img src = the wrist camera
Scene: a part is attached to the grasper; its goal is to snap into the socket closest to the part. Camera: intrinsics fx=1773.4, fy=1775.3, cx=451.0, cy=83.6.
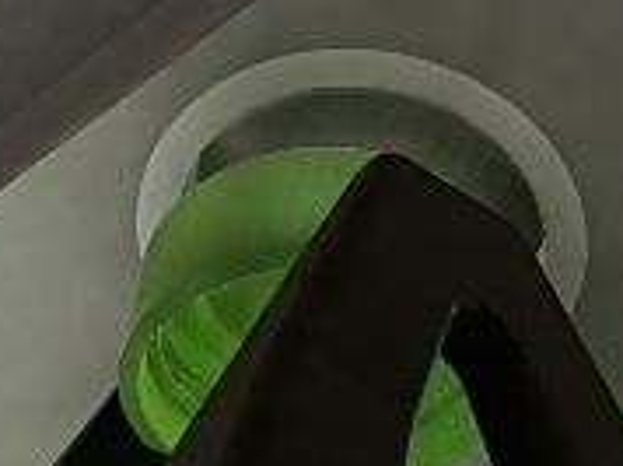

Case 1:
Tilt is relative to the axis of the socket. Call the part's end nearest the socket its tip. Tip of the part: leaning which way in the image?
Left
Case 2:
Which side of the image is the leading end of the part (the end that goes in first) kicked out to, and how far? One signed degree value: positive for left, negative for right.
10°
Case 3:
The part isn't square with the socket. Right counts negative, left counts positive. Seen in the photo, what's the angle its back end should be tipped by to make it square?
10°
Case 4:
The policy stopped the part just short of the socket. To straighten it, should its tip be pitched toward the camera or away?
Its tip should be pitched away from the camera.
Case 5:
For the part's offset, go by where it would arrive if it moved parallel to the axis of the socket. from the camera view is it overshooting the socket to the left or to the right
to the left
